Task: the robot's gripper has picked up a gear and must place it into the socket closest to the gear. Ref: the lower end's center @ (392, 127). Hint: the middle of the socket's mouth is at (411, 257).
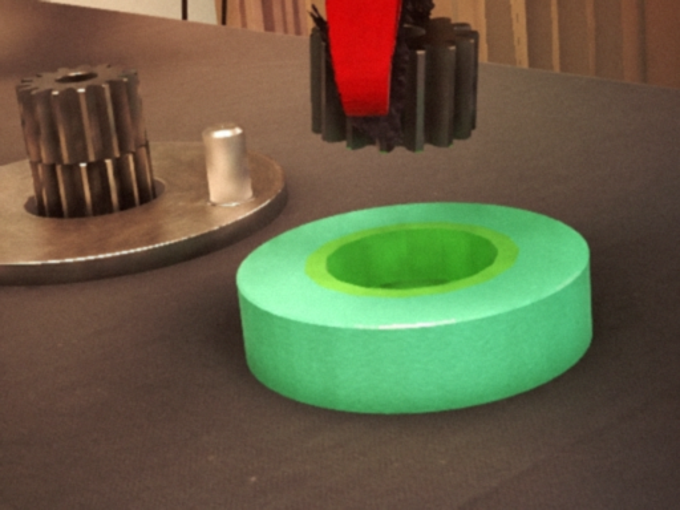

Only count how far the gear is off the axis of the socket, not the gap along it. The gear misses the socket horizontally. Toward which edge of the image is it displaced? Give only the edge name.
left
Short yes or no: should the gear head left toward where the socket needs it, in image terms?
No
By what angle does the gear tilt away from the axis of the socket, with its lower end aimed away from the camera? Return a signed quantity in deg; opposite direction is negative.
2
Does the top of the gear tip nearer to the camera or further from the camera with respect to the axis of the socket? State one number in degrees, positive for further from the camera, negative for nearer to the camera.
-2
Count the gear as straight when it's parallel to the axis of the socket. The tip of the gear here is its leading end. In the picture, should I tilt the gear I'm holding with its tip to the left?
No
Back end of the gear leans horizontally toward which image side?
Right
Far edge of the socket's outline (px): (408, 229)
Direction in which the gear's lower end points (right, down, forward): [0.00, 0.93, 0.38]
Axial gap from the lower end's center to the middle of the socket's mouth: 35.7 mm
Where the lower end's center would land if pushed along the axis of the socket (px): (403, 257)
